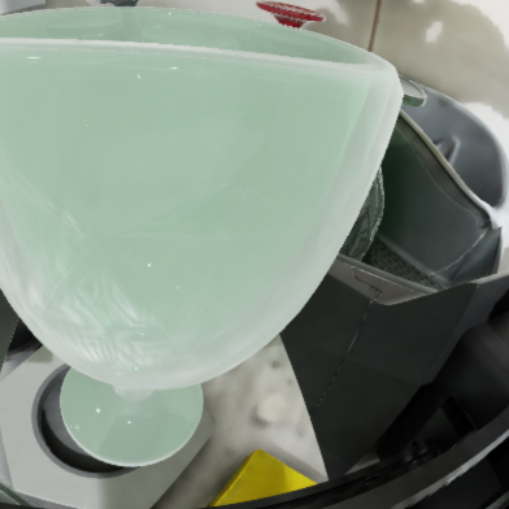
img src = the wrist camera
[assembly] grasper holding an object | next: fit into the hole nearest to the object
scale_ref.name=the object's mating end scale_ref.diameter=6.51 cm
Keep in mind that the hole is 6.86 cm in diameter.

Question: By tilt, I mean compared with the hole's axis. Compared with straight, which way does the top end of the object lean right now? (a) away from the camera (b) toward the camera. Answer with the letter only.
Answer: a
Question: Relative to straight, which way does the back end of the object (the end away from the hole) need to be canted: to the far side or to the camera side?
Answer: Camera side
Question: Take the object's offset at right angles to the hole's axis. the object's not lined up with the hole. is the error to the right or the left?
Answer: to the right
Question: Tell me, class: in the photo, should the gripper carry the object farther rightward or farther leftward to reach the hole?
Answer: It should carry it farther leftward.
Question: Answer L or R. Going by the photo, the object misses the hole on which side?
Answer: R
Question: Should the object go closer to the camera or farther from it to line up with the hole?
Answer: Farther
